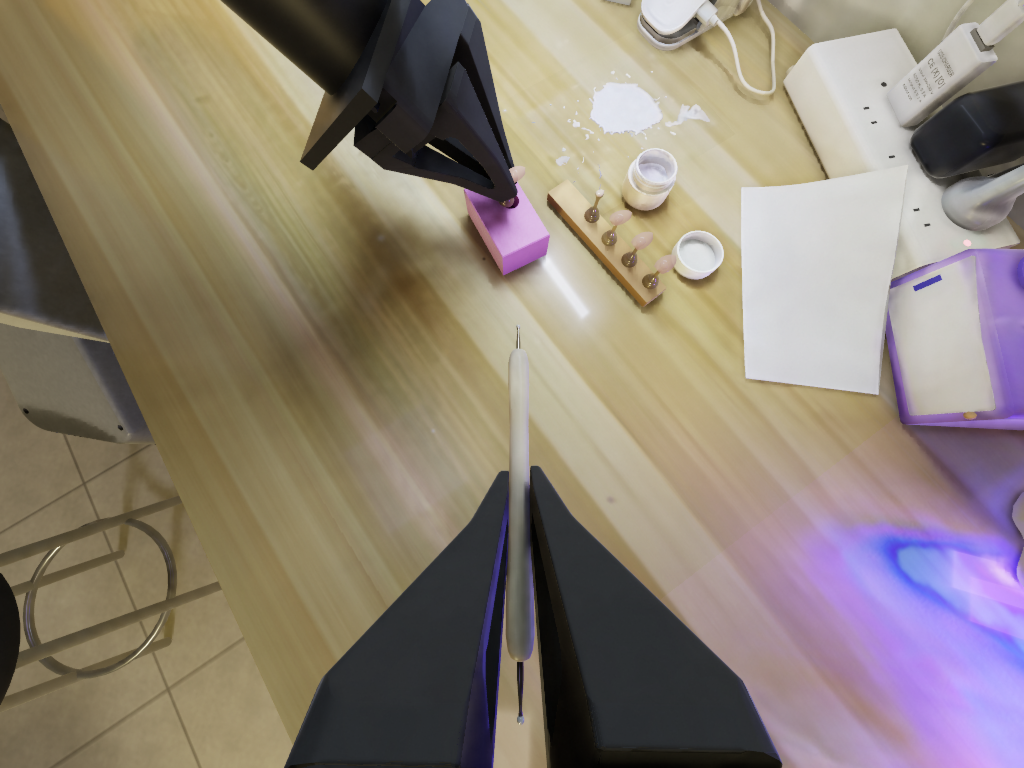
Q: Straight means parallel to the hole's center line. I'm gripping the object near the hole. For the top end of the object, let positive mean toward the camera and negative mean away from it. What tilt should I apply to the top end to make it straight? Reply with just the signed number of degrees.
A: -4
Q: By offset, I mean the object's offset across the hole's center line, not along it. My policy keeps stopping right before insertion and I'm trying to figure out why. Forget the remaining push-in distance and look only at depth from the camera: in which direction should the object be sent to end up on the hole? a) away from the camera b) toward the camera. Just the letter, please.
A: a
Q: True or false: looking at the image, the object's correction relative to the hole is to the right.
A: True
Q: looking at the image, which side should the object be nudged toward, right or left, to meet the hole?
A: right
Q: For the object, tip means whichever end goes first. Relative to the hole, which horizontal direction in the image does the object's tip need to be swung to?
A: Right
